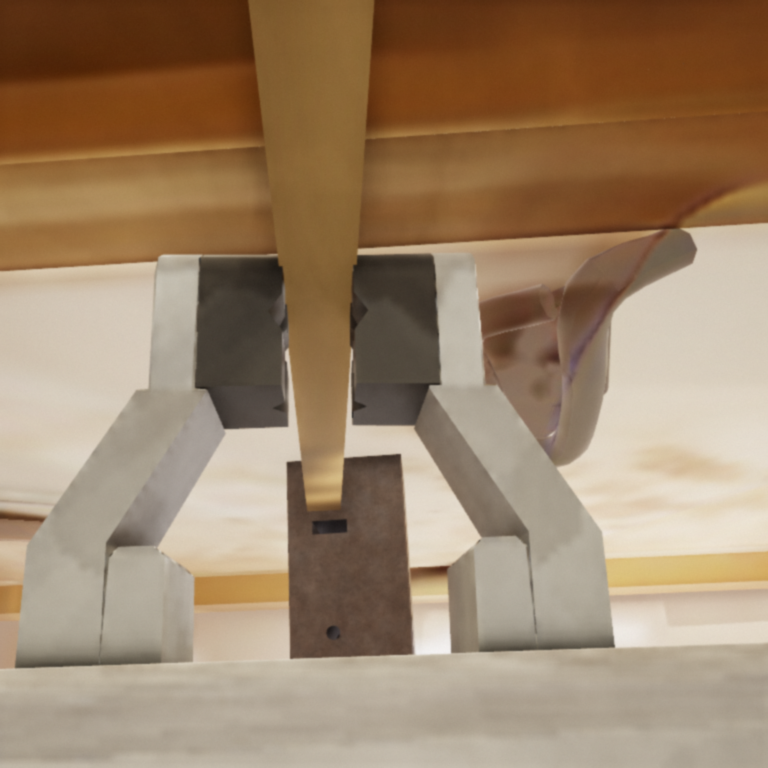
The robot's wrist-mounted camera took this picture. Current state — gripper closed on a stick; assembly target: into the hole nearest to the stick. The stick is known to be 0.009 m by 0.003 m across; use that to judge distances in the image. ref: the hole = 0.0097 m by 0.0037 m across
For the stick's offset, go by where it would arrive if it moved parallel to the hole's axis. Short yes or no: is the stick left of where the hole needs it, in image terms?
Yes
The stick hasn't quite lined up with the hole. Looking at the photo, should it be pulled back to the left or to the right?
It should be pulled back to the right.
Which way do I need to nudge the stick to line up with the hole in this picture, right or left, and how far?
Right, 0.8 mm
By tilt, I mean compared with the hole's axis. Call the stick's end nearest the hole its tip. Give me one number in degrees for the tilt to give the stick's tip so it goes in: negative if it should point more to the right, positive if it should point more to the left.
-6°
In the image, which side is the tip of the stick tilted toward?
Left
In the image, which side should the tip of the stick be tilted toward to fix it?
Right
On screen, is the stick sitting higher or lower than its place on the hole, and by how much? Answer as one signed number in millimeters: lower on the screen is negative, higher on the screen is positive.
+4.3 mm
